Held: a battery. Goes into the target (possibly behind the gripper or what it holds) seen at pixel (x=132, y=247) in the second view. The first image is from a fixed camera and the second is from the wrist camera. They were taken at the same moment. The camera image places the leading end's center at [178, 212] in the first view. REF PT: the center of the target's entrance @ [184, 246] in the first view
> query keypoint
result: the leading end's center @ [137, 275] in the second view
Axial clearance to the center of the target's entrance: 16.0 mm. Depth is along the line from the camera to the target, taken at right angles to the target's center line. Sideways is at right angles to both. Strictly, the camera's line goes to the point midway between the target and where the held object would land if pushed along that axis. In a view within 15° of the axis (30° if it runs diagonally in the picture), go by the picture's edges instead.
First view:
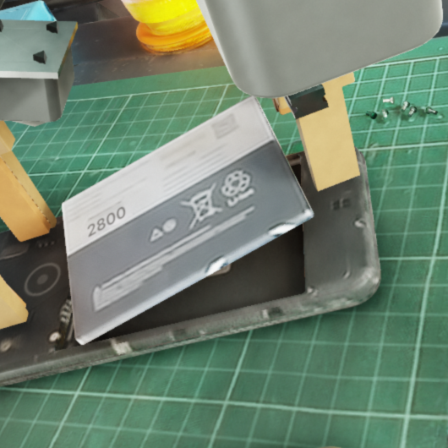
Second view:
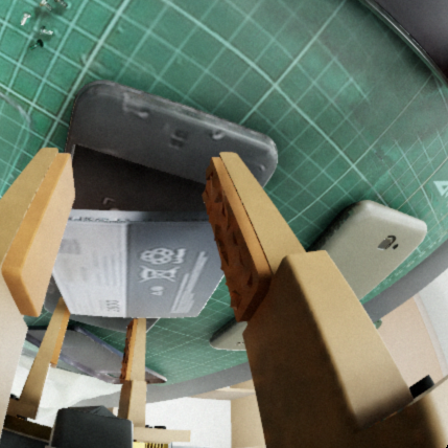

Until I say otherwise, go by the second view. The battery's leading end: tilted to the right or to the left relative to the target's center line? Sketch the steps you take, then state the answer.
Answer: Leading end at [137, 275]
10 mm back along its center line: [137, 301]
If it were straight, that would be at [134, 299]
The difference has a component of 2.9 px to the right
At about 2.99 px/mm, that's 2.9 / 2.99 = 1.0 mm
Its rear end leans asin(1.0 / 10) = 6° that way, so its leading end points to the left
Answer: Left

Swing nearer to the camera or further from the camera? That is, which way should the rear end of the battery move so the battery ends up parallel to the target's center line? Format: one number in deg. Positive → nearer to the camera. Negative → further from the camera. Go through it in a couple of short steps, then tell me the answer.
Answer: If it were straight, the battery would be seen about 57° from end-on
It's seen about 64° from end-on
Its rear end leans 64 - 57 = 7° further from the camera, so its leading end points nearer to the camera
Answer: 7

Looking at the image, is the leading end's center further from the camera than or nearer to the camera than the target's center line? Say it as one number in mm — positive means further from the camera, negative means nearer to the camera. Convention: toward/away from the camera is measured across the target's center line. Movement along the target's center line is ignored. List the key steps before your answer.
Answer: The second view: leading end at [137, 275], target at [132, 247]
The first view: leading end at [178, 212], target at [184, 246]
Let g be the gap along the axis, d the offset away from the second view's camera, and s the offset to the right in the second view
s ≈ 3.3 mm
In the second view it looks 9.8 mm out along the axis: 0.78 g + 0.62 d - 0.01 s = 9.8
In the first view it looks 3.5 mm across the axis (right is positive): -0.97 d - 0.23 s = 3.5
Solving: g = 16.1 mm, d = -4.4 mm
Answer: -4.4

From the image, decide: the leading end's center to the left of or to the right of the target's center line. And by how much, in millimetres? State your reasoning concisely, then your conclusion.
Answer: Leading end at [137, 275], target at [132, 247]
Gap along the axis ≈ 16.0 mm
Pushed straight in, it lands at [141, 242]
Its miss has a component of 8.2 px to the right
Scale that way ≈ 2.52 px/mm
Offset = 8.2 / 2.52 = 3.3 mm
Answer: Right, 3.3 mm

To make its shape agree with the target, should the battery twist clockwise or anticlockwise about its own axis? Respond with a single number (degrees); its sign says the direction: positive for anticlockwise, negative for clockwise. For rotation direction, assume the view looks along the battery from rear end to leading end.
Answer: -14

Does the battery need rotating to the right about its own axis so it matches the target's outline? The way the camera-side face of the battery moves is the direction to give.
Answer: Yes
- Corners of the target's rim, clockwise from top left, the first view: [90, 210], [300, 153], [306, 293], [52, 352]
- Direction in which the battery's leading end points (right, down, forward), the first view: [0.43, 0.69, 0.58]
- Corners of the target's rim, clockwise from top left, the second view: [72, 142], [252, 197], [168, 305], [50, 275]
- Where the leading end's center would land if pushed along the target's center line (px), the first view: [198, 247]

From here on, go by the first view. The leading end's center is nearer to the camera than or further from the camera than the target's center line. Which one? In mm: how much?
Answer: Nearer, 4.2 mm

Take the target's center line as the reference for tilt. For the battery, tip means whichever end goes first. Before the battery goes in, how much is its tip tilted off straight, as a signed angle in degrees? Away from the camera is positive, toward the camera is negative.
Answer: +4°

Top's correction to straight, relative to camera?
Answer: 4° away from the camera.
